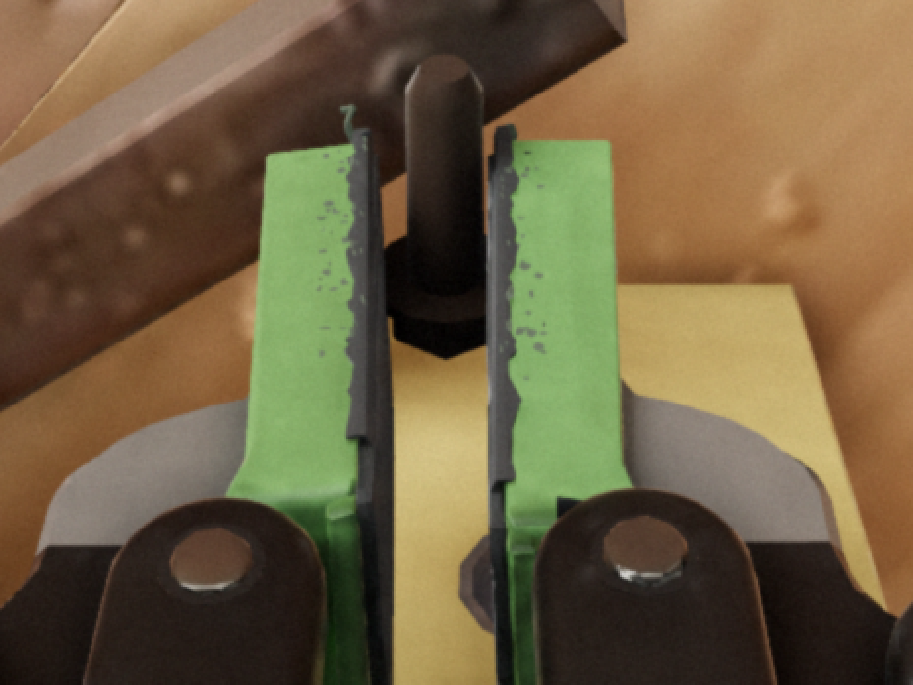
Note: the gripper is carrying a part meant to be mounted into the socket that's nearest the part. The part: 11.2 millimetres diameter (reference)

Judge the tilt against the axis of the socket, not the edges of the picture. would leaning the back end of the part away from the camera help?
yes

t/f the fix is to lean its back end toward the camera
false

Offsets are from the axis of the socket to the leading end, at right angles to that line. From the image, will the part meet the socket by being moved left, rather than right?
No

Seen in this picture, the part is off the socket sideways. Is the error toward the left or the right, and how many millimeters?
Toward the left, 9.7 mm

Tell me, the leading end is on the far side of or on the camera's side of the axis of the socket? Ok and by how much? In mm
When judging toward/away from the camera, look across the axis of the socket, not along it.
Camera's side, 2.3 mm

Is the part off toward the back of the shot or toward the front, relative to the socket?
Toward the front
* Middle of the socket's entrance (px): (576,581)
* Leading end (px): (446,322)
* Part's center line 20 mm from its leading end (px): (444,98)
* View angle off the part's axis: 50.5 deg
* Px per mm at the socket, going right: 12.8
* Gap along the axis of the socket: 23.6 mm
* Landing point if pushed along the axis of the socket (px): (452,599)
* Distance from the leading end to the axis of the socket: 10.0 mm
